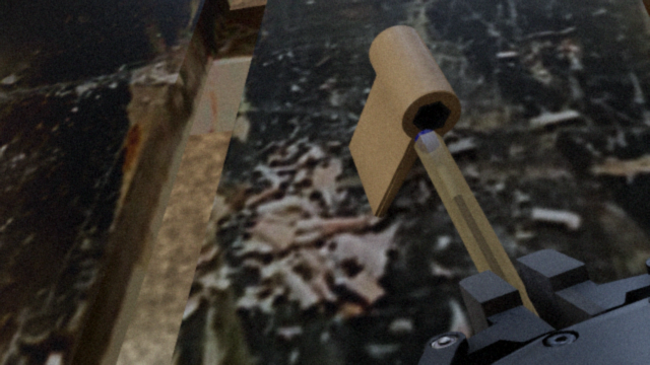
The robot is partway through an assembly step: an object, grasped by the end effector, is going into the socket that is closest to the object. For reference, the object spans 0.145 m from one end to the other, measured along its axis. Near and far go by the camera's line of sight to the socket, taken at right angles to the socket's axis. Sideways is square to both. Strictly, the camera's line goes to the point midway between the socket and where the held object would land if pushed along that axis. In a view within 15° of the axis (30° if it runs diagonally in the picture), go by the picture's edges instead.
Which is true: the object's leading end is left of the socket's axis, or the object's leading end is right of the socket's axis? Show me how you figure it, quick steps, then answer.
Leading end at [424, 135], socket at [431, 117]
Gap along the axis ≈ 6.8 mm
Pushed straight in, it lands at [416, 120]
Its miss has a component of 14.9 px left
Scale that way ≈ 3.67 px/mm
Offset = 14.9 / 3.67 = 4.1 mm
So: Left
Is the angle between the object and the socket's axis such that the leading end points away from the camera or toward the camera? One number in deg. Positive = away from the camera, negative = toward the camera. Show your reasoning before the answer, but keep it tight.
If it were straight, the object would be seen about 45° from end-on
It's seen about 53° from end-on
Its tail end leans 53 - 45 = 8° away from the camera, so its leading end points toward the camera
So: -8
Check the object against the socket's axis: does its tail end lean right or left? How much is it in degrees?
1° right
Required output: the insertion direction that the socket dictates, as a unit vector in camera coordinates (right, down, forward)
[-0.21, -0.68, 0.70]
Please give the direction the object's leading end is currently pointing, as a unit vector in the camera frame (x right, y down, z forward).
[-0.28, -0.75, 0.60]
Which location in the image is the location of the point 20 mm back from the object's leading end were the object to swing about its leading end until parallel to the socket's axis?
[450, 186]
